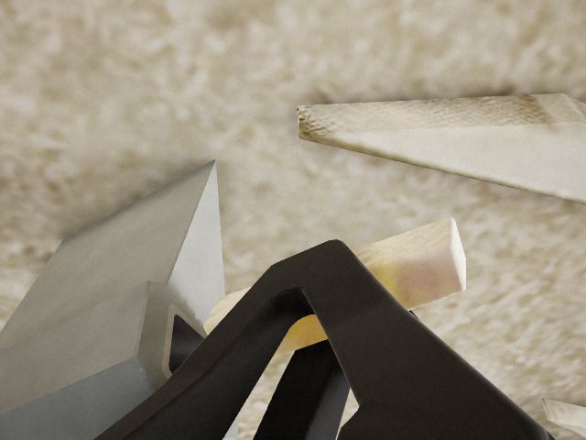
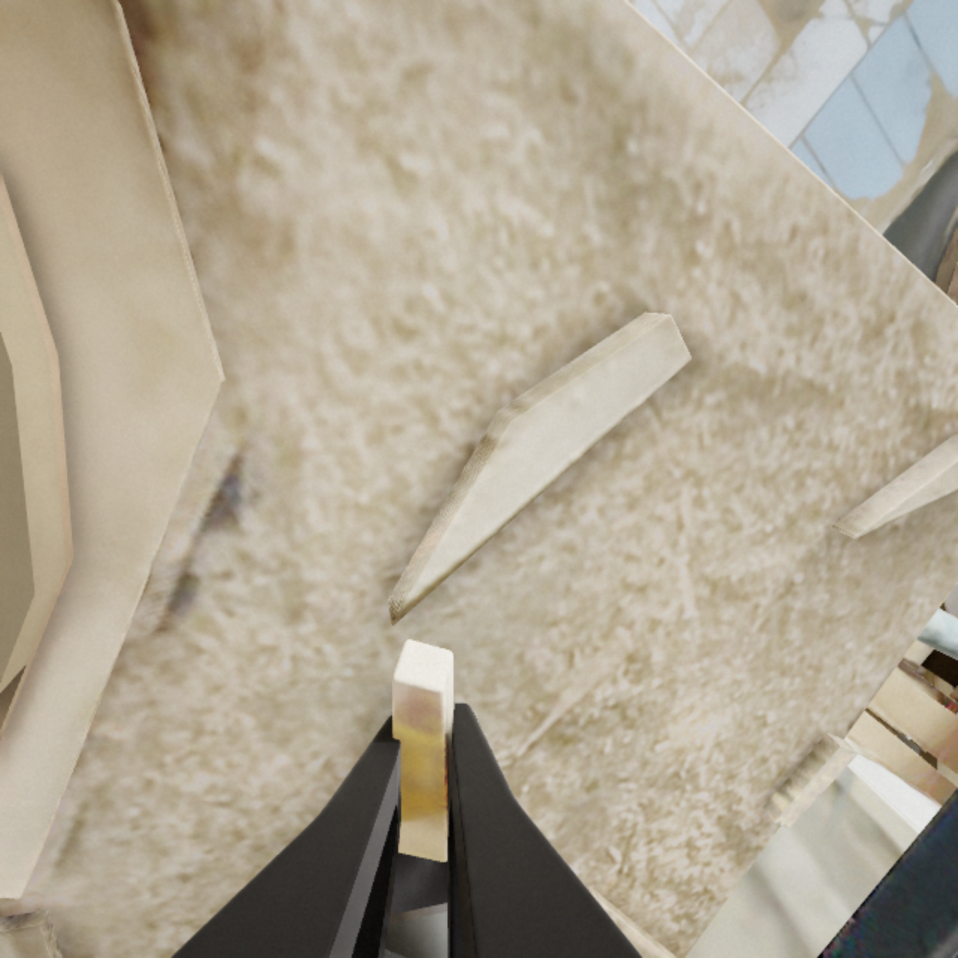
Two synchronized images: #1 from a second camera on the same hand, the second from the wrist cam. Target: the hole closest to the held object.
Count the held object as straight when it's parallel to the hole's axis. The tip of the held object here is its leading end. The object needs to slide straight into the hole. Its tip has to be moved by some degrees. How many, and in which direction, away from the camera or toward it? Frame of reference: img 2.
6 degrees, toward the camera.
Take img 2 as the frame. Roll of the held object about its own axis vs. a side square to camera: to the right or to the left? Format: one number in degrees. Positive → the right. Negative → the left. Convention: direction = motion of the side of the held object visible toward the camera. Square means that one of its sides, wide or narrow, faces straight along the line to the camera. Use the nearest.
-14
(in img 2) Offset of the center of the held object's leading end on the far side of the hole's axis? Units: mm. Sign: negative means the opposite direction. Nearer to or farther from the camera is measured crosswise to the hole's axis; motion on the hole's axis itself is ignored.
4.1
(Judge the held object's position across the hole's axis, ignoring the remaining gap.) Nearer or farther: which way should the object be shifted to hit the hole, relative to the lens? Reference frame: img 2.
Nearer
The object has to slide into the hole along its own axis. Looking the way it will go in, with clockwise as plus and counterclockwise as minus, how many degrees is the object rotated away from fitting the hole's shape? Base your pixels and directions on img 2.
+21°
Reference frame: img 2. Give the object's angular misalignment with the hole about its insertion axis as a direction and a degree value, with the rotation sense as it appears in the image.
clockwise 21 deg
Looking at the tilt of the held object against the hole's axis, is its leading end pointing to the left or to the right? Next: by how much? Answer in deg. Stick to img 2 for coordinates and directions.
0 deg
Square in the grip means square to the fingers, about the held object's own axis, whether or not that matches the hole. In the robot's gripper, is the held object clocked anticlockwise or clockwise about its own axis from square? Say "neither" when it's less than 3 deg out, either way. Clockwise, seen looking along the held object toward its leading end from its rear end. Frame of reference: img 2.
Clockwise
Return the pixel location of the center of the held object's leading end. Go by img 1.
(222,335)
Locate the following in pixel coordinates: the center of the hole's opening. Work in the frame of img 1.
(195,360)
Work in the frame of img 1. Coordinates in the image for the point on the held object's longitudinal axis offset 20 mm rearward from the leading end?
(315,303)
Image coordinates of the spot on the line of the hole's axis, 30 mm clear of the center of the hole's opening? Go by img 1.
(340,299)
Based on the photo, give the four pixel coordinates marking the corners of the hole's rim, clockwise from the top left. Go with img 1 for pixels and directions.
(175,311), (219,352), (215,409), (166,369)
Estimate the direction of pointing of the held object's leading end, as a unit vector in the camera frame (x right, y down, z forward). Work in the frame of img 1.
[-0.85, 0.35, 0.40]
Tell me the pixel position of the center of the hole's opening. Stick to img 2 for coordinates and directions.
(424,873)
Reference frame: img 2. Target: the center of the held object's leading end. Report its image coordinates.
(425,835)
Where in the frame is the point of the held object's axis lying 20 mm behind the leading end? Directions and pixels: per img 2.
(425,769)
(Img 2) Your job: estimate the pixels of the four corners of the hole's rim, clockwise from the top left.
(386,849), (453,836), (464,899), (390,915)
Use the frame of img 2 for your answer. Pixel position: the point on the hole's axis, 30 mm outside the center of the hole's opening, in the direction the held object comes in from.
(424,757)
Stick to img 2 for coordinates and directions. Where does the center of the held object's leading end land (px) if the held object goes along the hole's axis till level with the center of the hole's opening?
(425,853)
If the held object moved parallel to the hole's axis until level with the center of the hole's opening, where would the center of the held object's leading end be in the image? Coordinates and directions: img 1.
(199,345)
